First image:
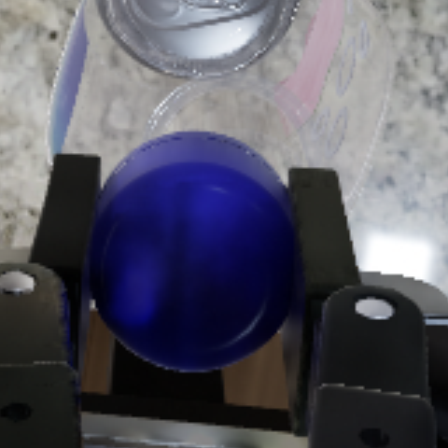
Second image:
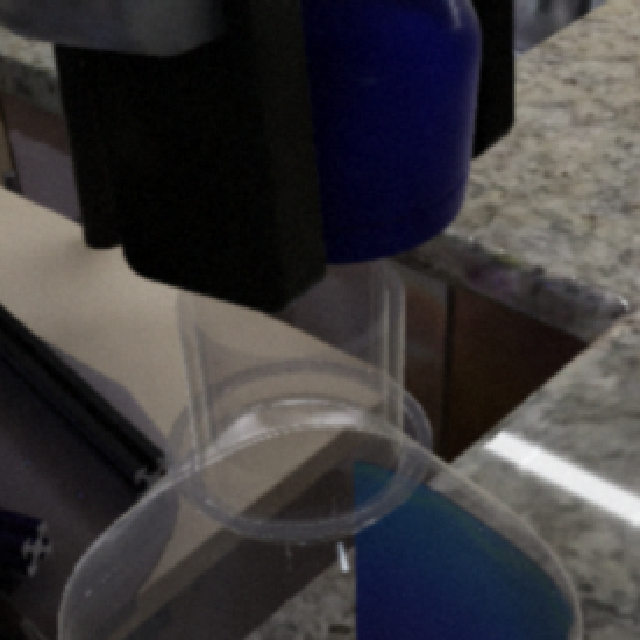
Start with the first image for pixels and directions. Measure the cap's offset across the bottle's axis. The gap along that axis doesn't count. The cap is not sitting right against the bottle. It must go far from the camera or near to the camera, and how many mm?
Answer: Far from the camera, by 0.7 mm.
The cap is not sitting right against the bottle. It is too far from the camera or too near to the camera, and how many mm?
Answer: Too near to the camera, by 0.7 mm.
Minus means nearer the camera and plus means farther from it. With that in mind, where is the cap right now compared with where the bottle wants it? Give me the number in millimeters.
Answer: -0.7 mm
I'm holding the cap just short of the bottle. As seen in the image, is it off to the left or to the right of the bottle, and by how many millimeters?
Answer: To the left, 7.0 mm
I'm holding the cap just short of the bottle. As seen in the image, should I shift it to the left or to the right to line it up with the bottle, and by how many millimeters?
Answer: To the right, 7.0 mm
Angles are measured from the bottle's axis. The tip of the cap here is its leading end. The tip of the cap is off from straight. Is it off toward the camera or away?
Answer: away
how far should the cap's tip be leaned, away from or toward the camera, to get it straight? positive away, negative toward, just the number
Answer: -4°
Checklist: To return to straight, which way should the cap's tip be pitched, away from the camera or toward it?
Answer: The tip should be pitched 4° toward the camera.
